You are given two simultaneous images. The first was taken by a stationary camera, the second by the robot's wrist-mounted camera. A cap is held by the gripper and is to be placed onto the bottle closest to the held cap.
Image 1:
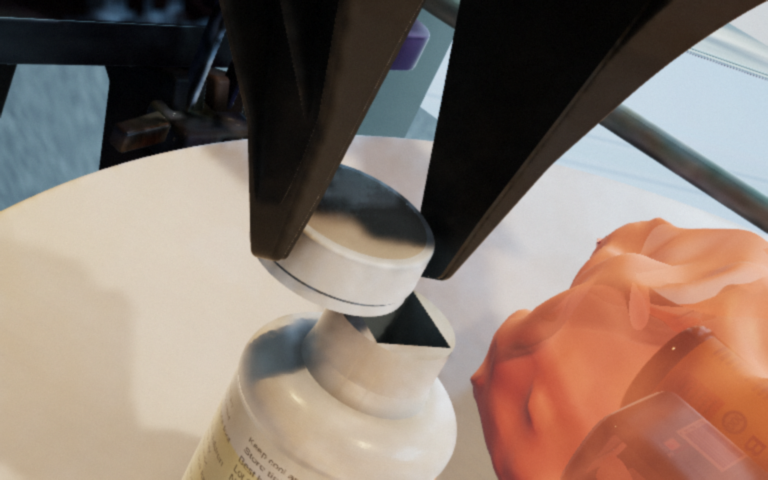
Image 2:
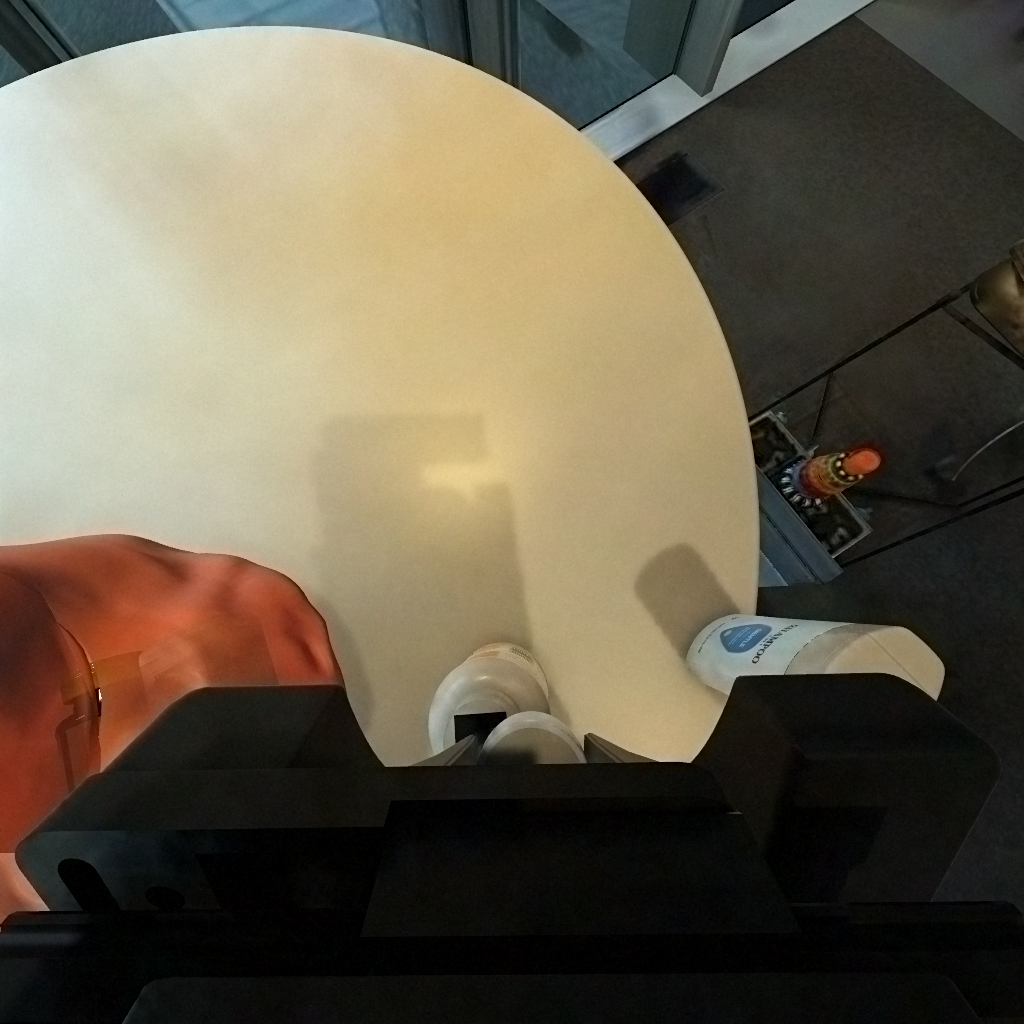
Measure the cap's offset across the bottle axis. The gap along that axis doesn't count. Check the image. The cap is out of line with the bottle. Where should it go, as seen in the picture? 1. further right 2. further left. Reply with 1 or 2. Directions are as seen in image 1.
1

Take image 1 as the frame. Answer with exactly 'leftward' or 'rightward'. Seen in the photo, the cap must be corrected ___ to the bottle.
rightward

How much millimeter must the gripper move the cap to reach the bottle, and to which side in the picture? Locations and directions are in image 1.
19.4 mm to the right

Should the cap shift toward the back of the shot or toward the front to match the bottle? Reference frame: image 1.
Toward the back
